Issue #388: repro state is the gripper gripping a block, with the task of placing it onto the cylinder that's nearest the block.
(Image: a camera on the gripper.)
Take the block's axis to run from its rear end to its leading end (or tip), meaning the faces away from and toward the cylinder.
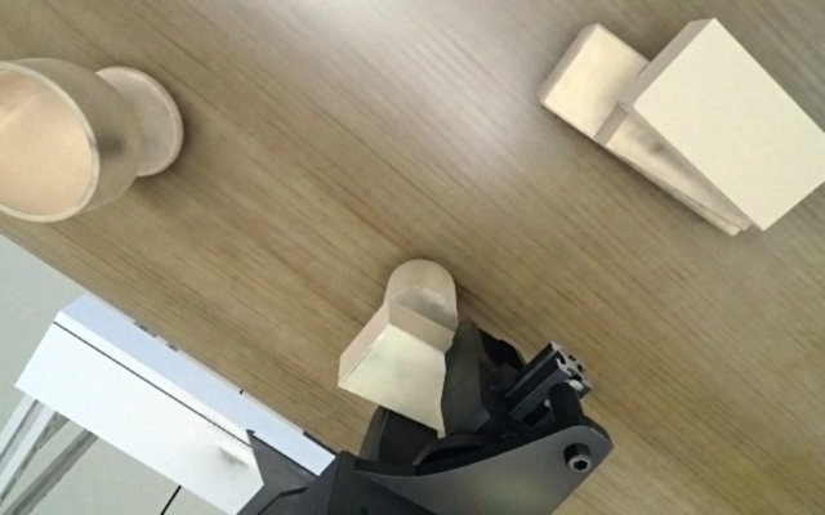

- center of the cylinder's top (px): (418, 323)
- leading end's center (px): (436, 364)
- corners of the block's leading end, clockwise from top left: (388, 296), (528, 371), (476, 420), (339, 356)
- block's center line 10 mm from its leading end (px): (439, 384)
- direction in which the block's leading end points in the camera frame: [-0.05, -0.51, 0.86]
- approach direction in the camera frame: [0.06, -0.37, 0.93]
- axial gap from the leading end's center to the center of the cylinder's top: 16.3 mm
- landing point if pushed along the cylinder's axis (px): (436, 340)
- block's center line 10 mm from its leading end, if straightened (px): (436, 380)
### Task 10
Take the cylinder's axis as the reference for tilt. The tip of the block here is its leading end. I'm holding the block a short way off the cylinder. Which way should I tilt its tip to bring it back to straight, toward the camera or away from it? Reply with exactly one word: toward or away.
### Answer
away
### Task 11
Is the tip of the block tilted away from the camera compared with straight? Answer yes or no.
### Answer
no
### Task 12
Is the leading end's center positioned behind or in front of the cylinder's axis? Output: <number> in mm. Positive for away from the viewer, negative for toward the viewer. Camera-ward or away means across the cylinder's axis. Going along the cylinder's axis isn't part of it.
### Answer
7.0
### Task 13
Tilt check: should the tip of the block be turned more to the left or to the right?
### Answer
right
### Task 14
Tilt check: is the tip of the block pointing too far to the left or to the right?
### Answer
left
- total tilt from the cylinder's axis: 11°
